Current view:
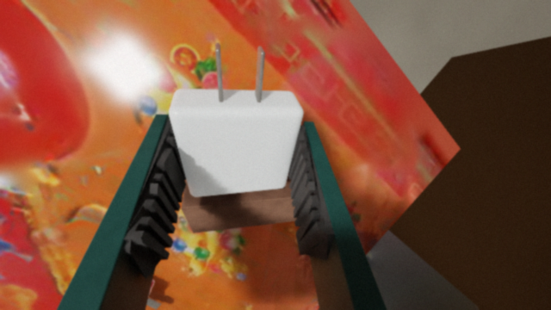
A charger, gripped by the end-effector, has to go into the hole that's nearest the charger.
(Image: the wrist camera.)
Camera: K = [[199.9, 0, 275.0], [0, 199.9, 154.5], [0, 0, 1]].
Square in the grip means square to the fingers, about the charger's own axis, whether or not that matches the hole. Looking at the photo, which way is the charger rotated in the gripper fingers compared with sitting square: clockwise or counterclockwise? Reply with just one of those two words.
counterclockwise
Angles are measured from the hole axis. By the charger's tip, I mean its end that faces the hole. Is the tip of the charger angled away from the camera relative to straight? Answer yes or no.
no
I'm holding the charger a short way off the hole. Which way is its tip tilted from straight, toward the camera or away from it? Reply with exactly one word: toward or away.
toward
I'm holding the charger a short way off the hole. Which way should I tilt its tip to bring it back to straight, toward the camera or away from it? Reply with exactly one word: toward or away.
away
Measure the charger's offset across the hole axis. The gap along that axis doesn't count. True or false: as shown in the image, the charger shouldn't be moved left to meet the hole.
True
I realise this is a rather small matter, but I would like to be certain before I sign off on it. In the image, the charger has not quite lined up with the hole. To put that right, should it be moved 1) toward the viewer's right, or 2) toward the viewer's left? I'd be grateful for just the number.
1
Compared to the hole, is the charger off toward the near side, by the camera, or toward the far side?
Toward the near side, 8.2 mm.
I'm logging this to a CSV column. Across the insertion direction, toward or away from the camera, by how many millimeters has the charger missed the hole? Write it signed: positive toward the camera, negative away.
8.2
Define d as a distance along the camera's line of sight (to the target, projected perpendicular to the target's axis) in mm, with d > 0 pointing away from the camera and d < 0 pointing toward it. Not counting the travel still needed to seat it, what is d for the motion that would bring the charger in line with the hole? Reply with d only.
8.2
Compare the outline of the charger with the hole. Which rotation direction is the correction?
Clockwise
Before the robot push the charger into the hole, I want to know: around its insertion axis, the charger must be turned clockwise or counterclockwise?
Clockwise
